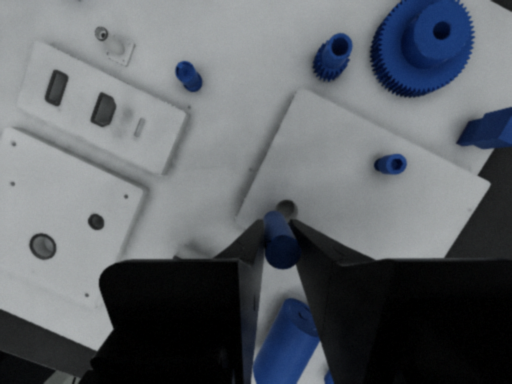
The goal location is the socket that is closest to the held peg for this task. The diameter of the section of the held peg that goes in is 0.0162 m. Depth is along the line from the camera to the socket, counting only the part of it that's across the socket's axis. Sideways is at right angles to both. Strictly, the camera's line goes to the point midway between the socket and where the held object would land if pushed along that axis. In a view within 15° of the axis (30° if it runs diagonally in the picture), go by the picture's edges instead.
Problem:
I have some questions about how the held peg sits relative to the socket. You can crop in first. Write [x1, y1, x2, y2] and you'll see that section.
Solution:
[230, 160, 330, 260]
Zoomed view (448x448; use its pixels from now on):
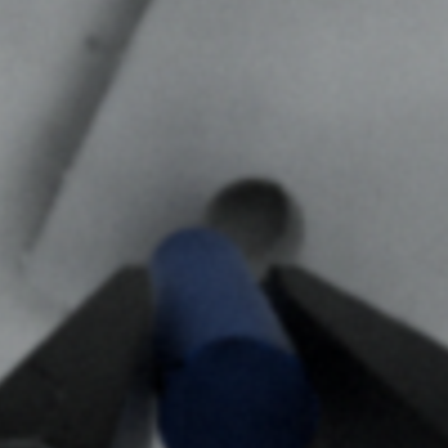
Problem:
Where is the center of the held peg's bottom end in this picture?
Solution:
[196, 274]
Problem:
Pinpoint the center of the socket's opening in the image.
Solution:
[252, 230]
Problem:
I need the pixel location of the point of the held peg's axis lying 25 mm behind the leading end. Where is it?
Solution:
[214, 328]
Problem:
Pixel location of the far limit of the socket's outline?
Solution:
[273, 277]
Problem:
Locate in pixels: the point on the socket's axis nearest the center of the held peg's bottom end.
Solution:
[254, 233]
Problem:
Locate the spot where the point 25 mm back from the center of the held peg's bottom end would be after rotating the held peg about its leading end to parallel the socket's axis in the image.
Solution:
[211, 327]
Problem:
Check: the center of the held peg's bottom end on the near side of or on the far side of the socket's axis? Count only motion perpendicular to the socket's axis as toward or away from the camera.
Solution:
far side
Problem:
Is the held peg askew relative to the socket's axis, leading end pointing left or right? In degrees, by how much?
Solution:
left, 1°
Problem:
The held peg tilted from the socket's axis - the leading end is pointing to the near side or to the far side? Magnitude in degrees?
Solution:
near side, 1°
